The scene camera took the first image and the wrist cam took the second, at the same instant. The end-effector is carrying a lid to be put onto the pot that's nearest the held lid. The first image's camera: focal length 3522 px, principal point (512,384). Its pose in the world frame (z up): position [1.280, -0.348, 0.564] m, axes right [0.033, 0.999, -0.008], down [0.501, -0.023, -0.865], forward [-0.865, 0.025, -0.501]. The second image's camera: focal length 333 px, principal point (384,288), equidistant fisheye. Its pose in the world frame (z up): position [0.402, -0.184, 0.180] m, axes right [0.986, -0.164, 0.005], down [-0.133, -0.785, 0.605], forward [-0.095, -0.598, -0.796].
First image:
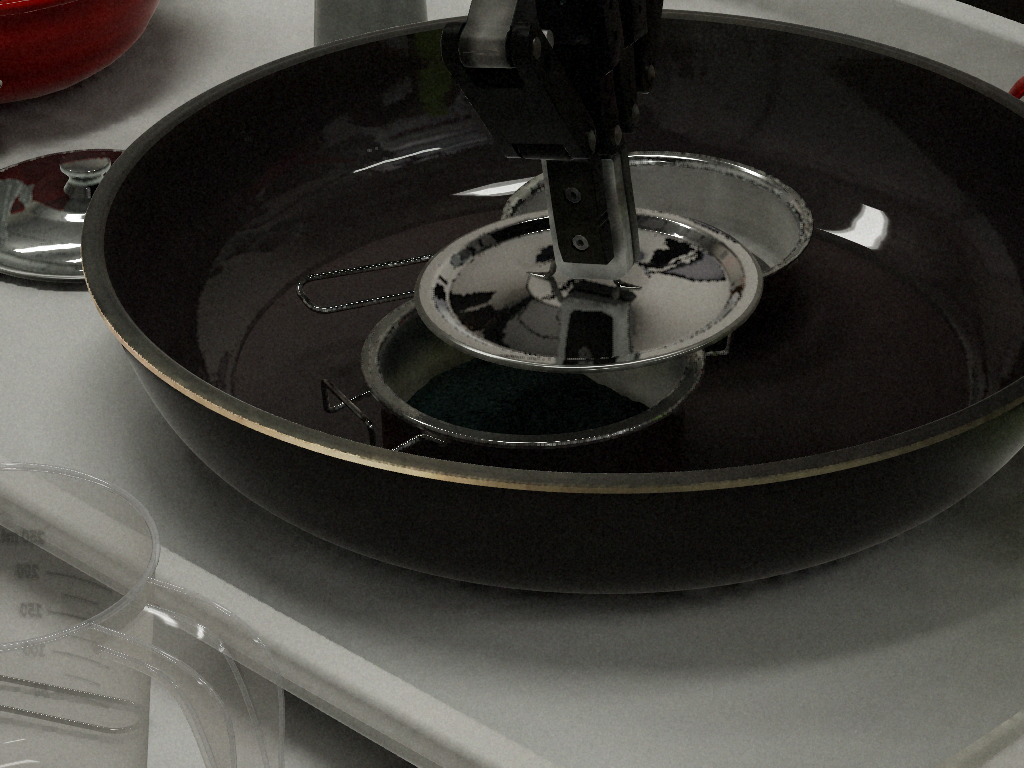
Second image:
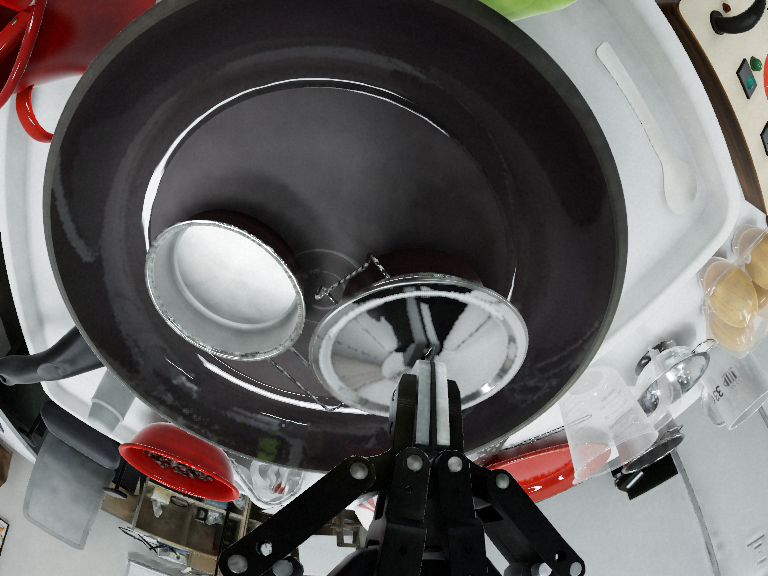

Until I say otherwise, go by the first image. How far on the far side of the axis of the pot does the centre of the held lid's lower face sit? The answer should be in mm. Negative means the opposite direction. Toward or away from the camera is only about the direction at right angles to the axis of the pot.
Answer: 0.0
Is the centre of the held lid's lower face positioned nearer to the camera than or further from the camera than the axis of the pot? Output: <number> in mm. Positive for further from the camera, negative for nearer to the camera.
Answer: 0.0
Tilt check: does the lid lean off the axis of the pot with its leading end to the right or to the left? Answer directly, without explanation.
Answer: right
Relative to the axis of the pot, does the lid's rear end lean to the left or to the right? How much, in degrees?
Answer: left, 2°
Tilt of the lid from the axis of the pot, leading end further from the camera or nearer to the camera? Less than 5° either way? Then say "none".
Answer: none
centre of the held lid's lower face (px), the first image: (588,293)
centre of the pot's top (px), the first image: (532,354)
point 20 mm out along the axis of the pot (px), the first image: (532,293)
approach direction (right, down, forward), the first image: [0.01, 0.87, 0.50]
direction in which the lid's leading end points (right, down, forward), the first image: [0.05, 0.87, 0.49]
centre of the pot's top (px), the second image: (418,351)
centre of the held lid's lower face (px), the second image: (420,361)
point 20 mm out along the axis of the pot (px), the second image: (421,382)
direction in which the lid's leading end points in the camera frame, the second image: [0.00, -0.64, 0.77]
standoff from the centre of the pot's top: 20.1 mm
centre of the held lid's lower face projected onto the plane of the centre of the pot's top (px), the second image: (416,330)
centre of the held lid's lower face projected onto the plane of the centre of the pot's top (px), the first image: (588,354)
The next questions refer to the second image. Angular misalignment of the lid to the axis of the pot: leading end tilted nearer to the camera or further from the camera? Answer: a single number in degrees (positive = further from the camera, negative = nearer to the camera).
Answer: -2
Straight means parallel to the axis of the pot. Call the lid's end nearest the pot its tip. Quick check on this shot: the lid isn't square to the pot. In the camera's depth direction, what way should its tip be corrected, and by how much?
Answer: Away from the camera, 2°
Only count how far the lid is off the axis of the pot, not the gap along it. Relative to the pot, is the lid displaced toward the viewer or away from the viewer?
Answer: Toward the viewer
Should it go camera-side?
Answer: No.
